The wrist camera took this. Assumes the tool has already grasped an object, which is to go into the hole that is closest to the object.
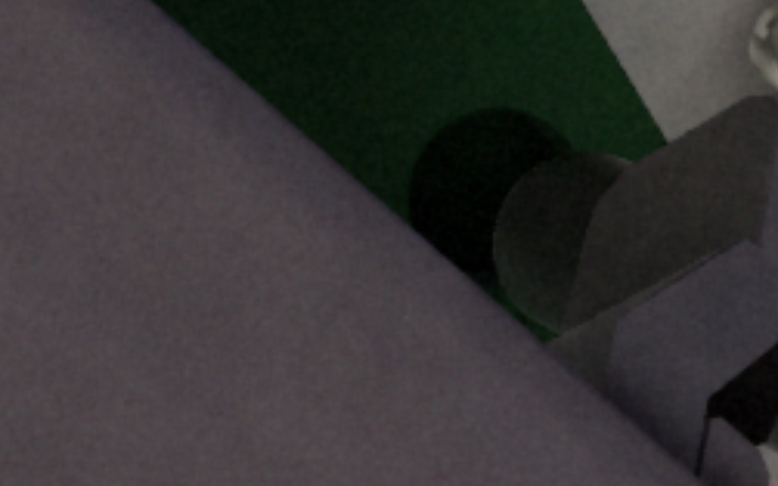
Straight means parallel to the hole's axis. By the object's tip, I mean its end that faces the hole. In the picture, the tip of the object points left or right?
left
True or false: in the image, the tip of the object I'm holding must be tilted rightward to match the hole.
True
